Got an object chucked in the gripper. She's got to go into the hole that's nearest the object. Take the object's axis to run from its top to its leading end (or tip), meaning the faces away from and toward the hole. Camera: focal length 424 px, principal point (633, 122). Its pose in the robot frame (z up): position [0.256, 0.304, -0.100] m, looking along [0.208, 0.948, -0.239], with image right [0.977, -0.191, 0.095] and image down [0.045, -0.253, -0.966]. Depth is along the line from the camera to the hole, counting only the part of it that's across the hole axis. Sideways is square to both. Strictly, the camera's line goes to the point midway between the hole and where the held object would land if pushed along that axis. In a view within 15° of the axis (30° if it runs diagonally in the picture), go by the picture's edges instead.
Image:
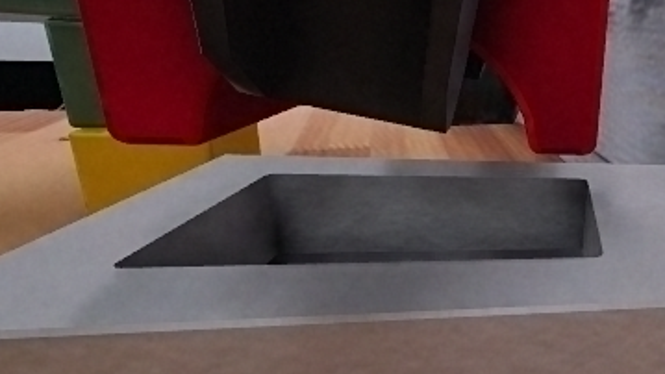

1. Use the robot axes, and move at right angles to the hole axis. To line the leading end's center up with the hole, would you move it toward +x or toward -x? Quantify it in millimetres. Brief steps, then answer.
Move to the right ≈ 0.5 mm, along [0.96, 0.28, 0.00]
Move further from the camera ≈ -3.2 mm, along [-0.28, 0.96, 0.00]
x: 0.5 × 0.96 + -3.2 × -0.28 = 1.4 mm
So: +x, 1.4 mm
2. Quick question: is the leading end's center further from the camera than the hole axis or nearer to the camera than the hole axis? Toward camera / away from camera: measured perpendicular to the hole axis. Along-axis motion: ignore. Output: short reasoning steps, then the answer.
Leading end at (411, 125), hole at (416, 210)
Gap along the axis ≈ 14.1 mm
Pushed straight in, it lands at (413, 202)
Its miss has a component of 7.9 px further from the camera
Scale that way ≈ 2.47 px/mm
Offset = 7.9 / 2.47 = 3.2 mm
So: further
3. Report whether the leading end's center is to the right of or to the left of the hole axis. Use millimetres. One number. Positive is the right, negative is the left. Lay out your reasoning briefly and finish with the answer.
Leading end at (411, 125), hole at (416, 210)
Gap along the axis ≈ 14.1 mm
Pushed straight in, it lands at (413, 202)
Its miss has a component of 3.1 px to the left
Scale that way ≈ 6.56 px/mm
Offset = 3.1 / 6.56 = 0.5 mm
So: -0.5
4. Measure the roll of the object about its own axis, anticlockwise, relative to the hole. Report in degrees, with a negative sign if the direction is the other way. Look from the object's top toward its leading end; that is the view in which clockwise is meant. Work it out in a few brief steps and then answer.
Across its leading end, its midline runs from (199, 117) to (586, 132)
Matched to the hole, that would run from (202, 116) to (586, 133)
So it's rolled about 1° anticlockwise
So: 1
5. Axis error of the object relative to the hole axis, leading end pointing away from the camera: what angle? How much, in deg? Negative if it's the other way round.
0
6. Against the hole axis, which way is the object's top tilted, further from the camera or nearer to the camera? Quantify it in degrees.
0°
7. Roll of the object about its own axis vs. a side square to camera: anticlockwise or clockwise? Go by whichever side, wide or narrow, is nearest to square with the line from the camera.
clockwise
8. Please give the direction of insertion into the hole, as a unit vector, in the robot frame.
[0.00, 0.00, -1.00]
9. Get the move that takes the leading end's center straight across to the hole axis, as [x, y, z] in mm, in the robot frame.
[1.3, -3.0, 0.0]
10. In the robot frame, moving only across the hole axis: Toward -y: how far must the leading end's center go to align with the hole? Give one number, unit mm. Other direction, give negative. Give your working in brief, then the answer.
Move to the right ≈ 0.5 mm, along [0.96, 0.28, 0.00]
Move further from the camera ≈ -3.2 mm, along [-0.28, 0.96, 0.00]
y: 0.5 × 0.28 + -3.2 × 0.96 = -2.9 mm
So: 2.9
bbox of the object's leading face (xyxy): [104, 98, 597, 158]
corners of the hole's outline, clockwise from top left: (106, 268), (268, 173), (587, 178), (605, 257)
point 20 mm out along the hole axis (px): (413, 94)
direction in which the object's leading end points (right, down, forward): [-0.10, 0.97, 0.23]
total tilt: 1°
